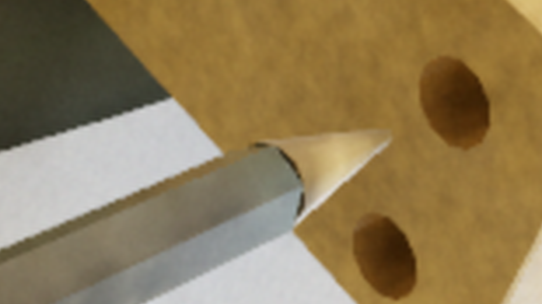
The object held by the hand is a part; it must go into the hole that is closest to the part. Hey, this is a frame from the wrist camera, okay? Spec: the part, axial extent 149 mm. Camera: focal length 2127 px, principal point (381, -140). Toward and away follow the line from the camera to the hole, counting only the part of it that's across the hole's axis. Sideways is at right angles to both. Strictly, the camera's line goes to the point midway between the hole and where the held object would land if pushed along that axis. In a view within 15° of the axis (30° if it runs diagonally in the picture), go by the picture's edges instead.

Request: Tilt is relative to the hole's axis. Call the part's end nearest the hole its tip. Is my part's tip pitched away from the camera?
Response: Yes.

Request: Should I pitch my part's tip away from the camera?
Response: No.
